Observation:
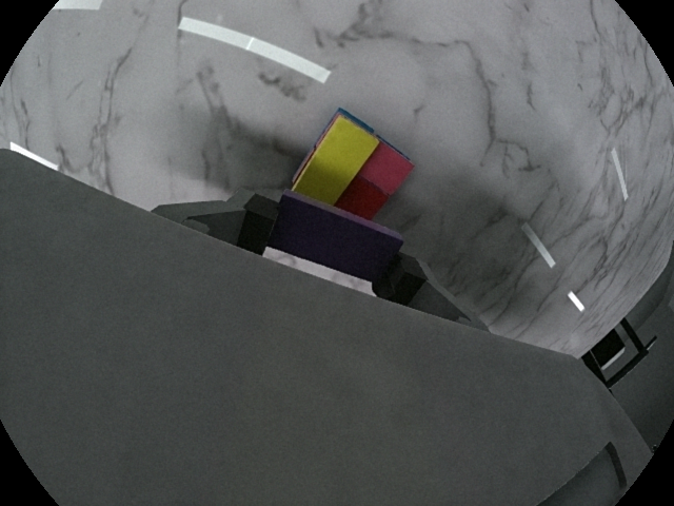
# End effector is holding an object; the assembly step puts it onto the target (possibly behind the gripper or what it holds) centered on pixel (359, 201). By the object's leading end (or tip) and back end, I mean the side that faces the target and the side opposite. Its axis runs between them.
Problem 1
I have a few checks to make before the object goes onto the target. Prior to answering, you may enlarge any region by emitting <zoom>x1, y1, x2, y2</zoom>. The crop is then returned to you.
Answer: <zoom>210, 100, 420, 310</zoom>
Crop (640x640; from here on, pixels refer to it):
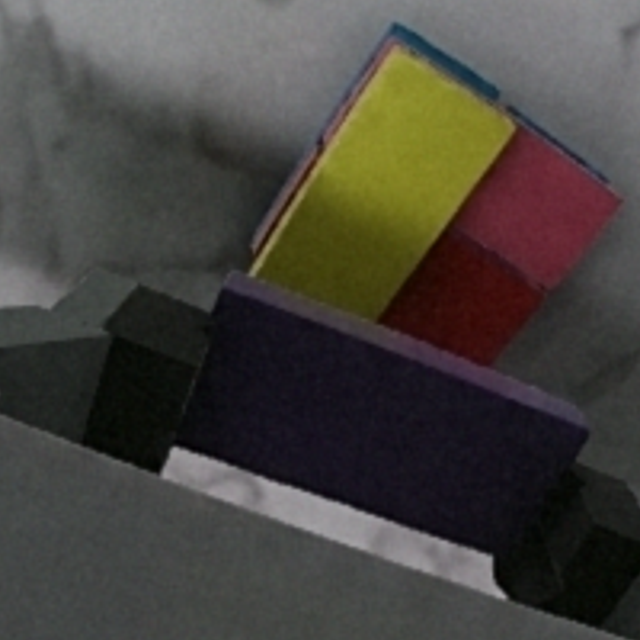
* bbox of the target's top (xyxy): [359, 221, 549, 386]
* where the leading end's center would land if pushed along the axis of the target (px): [366, 284]
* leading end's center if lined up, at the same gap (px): [494, 438]
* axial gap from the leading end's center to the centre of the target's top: 35.6 mm
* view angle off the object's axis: 26°
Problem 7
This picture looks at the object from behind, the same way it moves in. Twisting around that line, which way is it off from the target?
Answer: Counterclockwise.
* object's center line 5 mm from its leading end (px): [380, 430]
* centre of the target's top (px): [455, 308]
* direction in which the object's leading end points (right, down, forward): [-0.04, -0.50, 0.86]
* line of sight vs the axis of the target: 27°
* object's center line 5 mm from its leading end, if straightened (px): [381, 434]
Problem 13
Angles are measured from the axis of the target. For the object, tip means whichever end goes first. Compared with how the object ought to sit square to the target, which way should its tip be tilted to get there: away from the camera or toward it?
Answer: Toward it
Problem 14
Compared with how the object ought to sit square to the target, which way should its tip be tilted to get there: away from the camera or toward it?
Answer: Toward it
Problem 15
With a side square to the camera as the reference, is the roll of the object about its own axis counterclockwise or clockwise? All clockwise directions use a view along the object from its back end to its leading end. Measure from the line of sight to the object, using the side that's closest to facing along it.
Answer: clockwise
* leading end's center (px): [378, 410]
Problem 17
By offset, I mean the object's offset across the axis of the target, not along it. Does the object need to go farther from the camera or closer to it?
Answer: Farther from the camera, by 7.2 mm.
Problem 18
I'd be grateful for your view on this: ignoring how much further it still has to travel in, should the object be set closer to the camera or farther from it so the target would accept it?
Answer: farther
